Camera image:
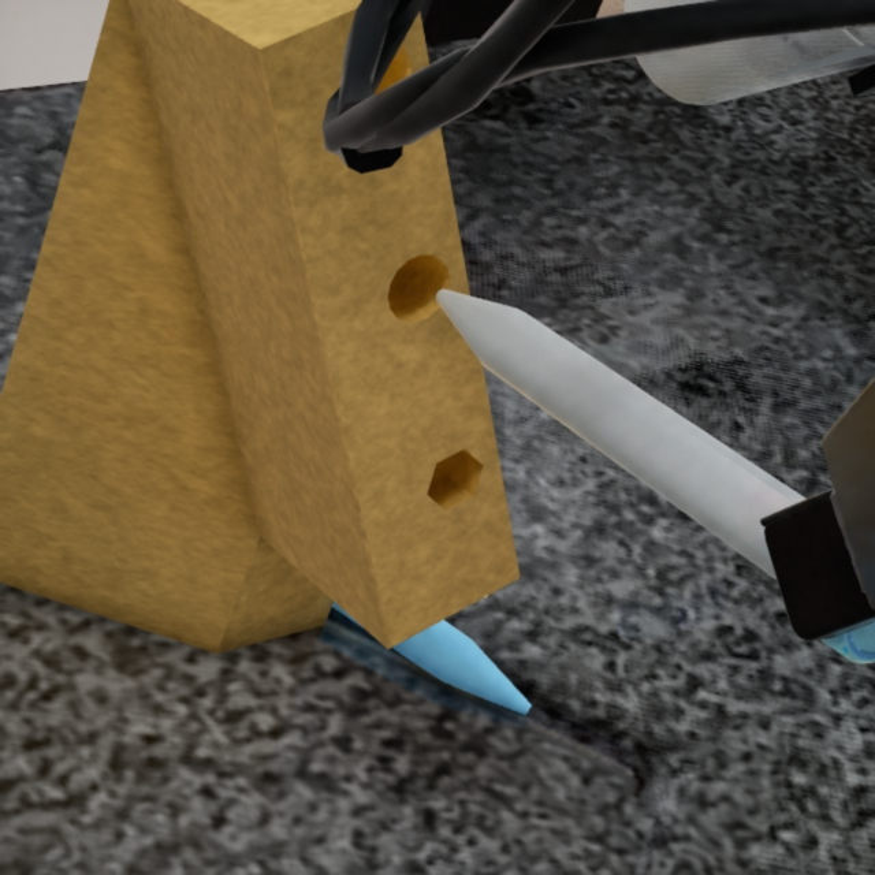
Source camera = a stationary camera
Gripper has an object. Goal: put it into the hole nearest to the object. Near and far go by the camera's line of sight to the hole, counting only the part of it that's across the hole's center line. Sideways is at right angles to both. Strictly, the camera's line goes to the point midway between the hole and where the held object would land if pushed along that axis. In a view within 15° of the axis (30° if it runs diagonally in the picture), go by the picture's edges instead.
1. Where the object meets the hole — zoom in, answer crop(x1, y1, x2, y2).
crop(310, 140, 600, 430)
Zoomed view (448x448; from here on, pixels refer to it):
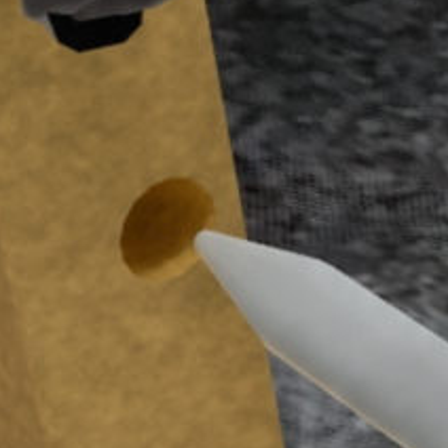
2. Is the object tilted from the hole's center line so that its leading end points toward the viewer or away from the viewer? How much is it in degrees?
toward, 1°
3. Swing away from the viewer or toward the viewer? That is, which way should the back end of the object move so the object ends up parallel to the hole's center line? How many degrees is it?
toward, 1°
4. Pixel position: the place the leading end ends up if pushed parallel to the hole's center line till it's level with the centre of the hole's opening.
[166, 215]
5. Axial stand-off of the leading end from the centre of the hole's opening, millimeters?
9 mm
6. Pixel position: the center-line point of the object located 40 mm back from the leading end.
[382, 364]
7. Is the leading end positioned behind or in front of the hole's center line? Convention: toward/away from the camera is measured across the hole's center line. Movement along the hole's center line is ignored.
in front
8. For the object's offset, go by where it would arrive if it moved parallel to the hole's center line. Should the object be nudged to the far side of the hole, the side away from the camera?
Yes
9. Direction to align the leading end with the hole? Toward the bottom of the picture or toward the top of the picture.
down
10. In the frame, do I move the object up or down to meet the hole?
down
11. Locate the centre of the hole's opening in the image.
[168, 229]
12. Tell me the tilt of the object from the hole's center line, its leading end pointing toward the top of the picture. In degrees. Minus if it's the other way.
1
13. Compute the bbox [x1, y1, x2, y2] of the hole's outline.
[119, 177, 215, 281]
